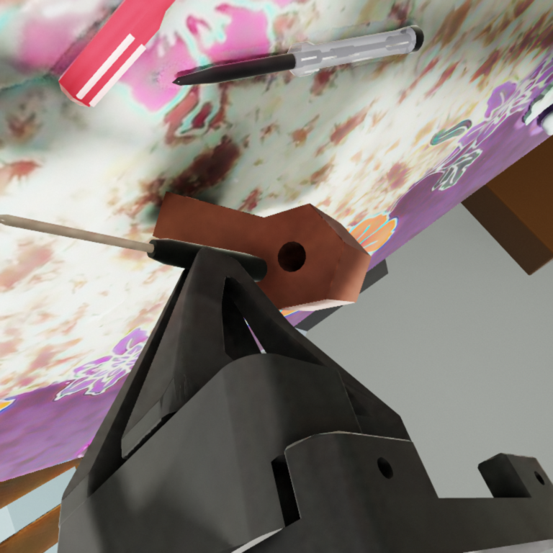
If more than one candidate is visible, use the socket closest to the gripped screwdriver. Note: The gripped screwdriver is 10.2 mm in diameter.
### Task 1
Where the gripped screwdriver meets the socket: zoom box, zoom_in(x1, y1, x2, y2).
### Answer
zoom_in(220, 230, 330, 340)
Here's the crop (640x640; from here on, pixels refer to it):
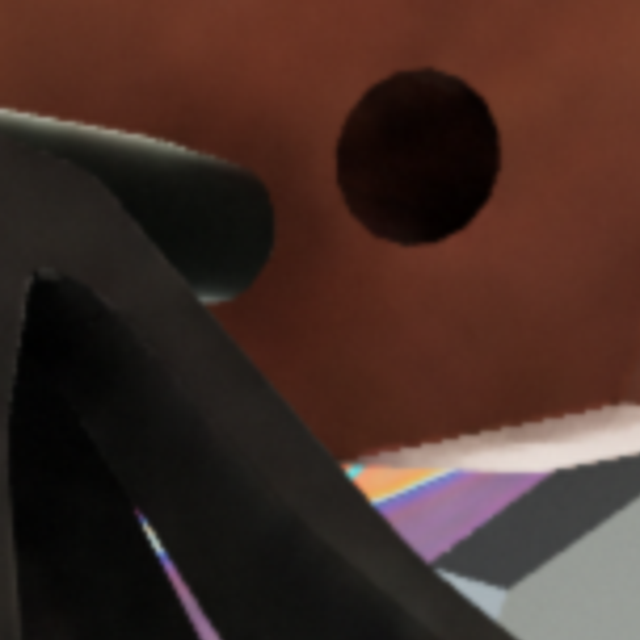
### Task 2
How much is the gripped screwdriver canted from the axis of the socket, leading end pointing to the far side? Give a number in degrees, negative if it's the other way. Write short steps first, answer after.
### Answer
If it were straight, the gripped screwdriver would be seen about 29° from end-on
It's seen about 46° from end-on
Its tail end leans 46 - 29 = 17° to the far side, so its leading end points to the near side
Answer: -17
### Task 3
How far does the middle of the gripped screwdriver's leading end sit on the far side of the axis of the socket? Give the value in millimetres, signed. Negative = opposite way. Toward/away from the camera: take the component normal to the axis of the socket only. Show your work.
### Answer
Leading end at (244, 236), socket at (416, 157)
Gap along the axis ≈ 15.3 mm
Pushed straight in, it lands at (342, 256)
Its miss has a component of 47.3 px to the far side
Scale that way ≈ 12.32 px/mm
Offset = 47.3 / 12.32 = 3.8 mm
Answer: 3.8
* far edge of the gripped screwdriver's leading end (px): (202, 224)
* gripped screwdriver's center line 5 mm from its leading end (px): (191, 226)
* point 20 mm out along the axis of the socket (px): (292, 118)
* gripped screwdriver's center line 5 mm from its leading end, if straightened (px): (209, 229)
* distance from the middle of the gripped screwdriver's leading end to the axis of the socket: 9.3 mm
